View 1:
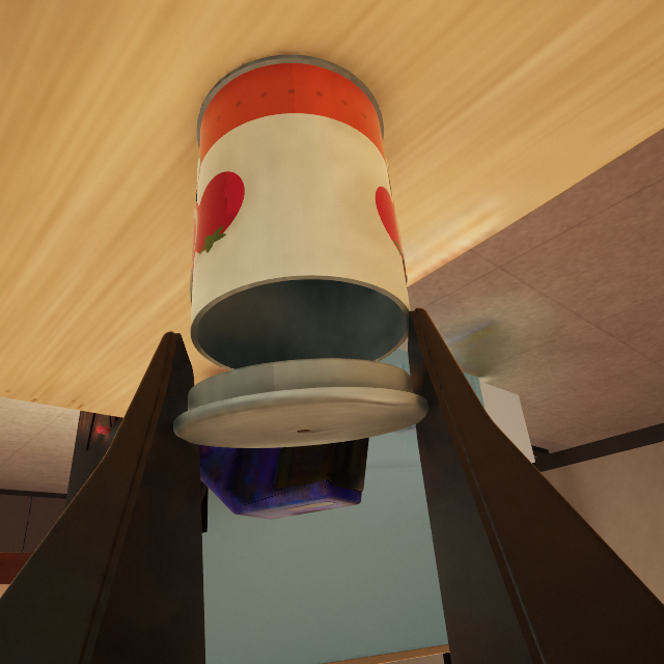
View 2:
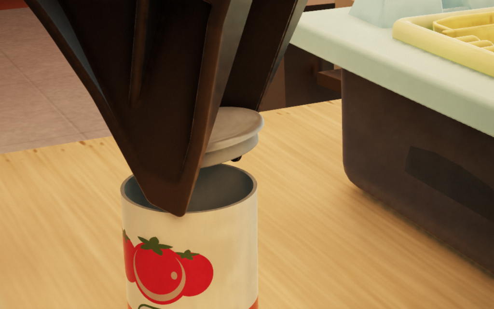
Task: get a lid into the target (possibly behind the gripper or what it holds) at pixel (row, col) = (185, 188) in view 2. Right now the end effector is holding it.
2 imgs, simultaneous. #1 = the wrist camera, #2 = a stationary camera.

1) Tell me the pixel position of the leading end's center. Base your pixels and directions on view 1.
[301, 390]
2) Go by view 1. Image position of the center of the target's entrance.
[303, 336]
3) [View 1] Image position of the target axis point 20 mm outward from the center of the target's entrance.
[308, 432]
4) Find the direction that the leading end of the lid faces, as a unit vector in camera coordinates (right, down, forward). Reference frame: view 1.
[-0.09, -0.94, 0.33]
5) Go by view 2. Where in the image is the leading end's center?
[195, 149]
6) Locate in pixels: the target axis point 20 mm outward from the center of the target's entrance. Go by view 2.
[186, 127]
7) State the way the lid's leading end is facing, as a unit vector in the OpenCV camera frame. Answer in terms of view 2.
[0.15, 0.94, 0.31]
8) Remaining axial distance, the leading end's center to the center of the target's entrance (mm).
12.5 mm
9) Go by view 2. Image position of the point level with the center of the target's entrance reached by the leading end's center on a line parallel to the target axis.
[196, 185]
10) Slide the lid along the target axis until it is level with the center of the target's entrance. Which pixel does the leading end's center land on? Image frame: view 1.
[298, 331]
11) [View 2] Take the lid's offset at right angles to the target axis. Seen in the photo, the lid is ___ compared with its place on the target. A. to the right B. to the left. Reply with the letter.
A
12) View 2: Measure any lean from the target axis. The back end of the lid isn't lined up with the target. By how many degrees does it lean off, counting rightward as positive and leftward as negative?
-8°
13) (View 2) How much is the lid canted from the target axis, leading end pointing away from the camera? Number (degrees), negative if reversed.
-3
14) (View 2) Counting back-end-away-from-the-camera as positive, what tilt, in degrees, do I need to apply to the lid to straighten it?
-3 degrees
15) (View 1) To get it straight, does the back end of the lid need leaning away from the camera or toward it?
Toward the camera
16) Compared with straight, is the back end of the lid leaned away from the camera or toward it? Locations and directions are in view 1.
Away from the camera
